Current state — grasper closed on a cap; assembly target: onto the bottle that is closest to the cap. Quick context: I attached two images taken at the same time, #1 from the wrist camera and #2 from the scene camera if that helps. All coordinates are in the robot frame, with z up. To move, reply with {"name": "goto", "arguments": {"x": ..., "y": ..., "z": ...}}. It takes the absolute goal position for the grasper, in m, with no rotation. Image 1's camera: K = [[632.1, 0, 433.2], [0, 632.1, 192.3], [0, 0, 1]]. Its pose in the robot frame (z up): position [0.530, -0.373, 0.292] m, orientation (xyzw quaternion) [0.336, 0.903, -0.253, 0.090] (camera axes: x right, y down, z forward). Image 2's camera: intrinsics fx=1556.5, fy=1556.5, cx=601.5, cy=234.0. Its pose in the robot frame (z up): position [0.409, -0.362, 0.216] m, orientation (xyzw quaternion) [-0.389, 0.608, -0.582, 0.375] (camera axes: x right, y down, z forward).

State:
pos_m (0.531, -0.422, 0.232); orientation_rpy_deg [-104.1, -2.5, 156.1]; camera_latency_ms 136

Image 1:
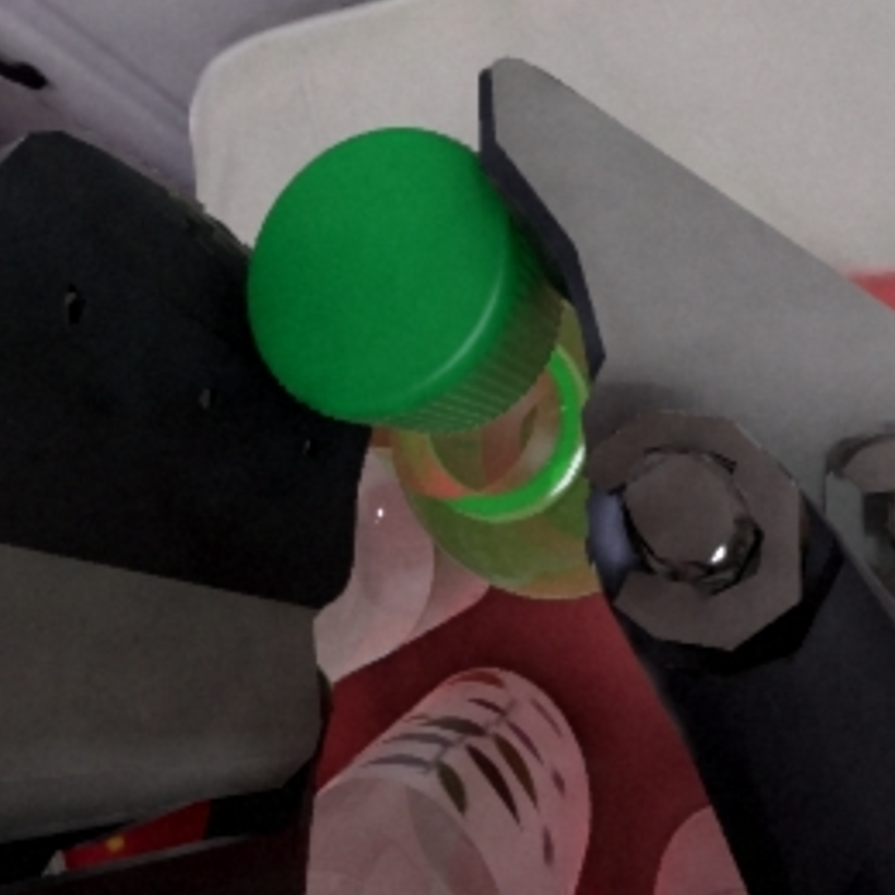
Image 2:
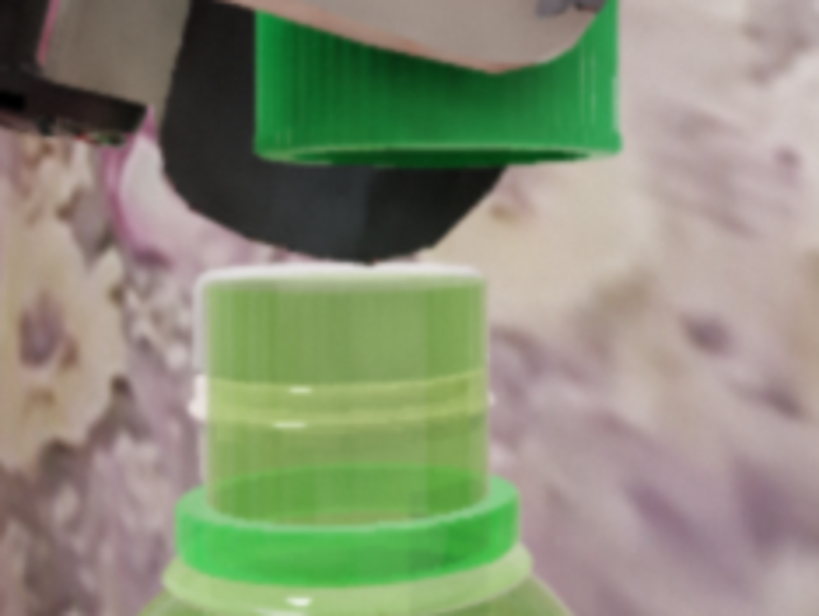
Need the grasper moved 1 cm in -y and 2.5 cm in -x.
{"name": "goto", "arguments": {"x": 0.506, "y": -0.432, "z": 0.232}}
